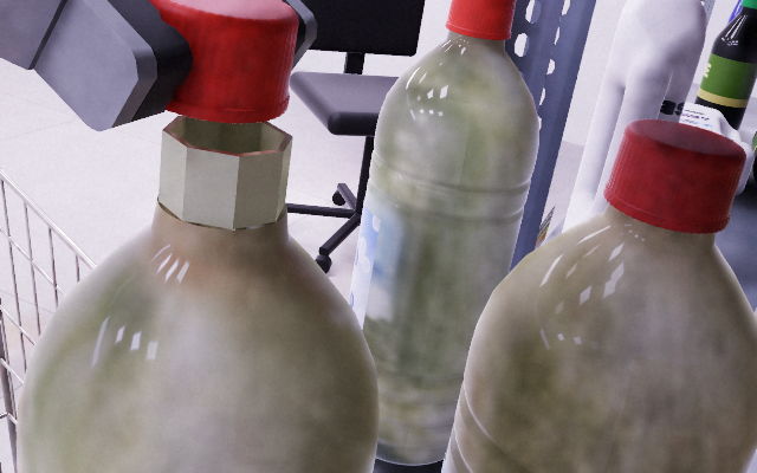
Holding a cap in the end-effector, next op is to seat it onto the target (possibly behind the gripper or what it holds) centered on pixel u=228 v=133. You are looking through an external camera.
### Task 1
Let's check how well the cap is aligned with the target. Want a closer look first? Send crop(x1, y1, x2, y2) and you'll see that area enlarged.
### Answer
crop(50, 0, 370, 320)
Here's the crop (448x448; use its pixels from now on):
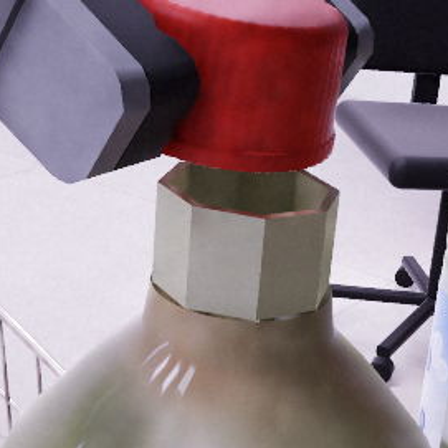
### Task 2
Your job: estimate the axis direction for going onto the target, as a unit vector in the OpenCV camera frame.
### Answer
[-0.15, 0.90, 0.41]
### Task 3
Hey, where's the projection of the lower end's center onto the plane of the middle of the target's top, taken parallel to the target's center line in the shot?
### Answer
(221, 171)
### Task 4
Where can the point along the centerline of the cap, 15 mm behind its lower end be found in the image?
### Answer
(238, 25)
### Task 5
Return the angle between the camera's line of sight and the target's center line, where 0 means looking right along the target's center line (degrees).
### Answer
71°
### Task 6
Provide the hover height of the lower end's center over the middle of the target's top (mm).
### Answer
6 mm
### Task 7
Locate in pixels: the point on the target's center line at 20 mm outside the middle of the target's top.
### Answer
(262, 43)
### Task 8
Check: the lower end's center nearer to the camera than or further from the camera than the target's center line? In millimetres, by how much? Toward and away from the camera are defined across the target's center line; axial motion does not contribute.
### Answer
further, 5 mm
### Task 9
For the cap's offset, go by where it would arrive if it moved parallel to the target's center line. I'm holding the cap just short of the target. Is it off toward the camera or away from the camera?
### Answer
It's off away from the camera.
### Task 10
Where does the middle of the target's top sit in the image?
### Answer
(250, 186)
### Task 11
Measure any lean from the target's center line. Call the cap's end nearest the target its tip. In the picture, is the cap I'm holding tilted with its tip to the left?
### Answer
Yes
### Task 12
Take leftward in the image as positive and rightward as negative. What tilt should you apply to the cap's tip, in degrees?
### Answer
-4°
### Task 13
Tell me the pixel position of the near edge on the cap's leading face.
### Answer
(219, 169)
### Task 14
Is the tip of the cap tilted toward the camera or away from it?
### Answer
away
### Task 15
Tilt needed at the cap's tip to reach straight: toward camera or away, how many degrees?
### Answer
Toward, 3°
